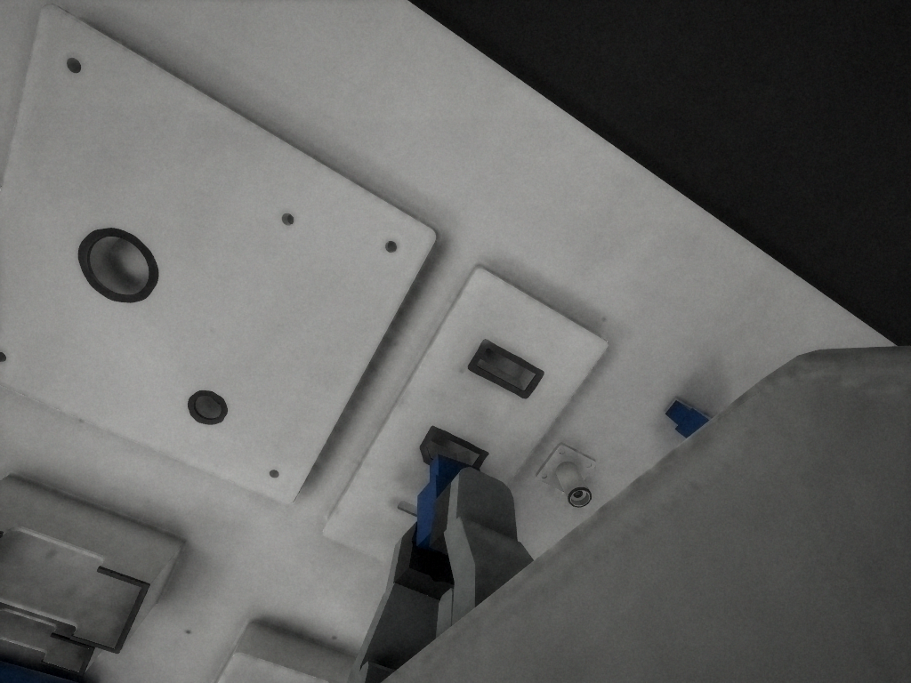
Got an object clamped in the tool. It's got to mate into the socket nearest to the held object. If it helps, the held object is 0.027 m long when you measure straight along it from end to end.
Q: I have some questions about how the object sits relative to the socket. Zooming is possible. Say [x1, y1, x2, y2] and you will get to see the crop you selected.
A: [400, 410, 500, 510]
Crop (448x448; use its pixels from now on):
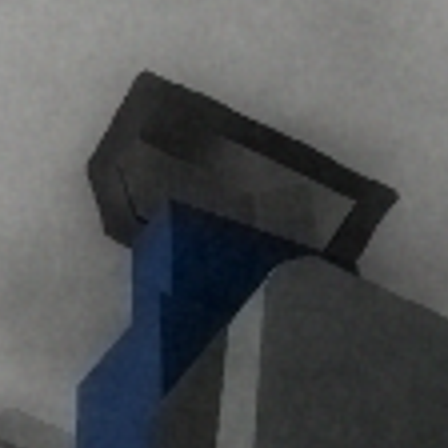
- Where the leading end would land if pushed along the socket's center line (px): [237, 231]
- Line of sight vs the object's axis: 52°
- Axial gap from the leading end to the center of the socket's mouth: 3.9 mm
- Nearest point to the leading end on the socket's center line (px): [229, 231]

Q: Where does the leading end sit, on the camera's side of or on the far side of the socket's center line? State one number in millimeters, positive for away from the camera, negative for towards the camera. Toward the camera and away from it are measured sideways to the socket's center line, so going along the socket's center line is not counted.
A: 2.7

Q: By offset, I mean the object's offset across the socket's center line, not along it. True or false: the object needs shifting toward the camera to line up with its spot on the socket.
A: True

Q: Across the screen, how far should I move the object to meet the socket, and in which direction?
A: 0.7 mm to the left

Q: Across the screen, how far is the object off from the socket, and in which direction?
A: 0.7 mm to the right

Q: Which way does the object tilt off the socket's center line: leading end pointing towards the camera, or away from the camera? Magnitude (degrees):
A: 16° towards
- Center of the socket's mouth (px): [228, 202]
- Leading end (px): [239, 260]
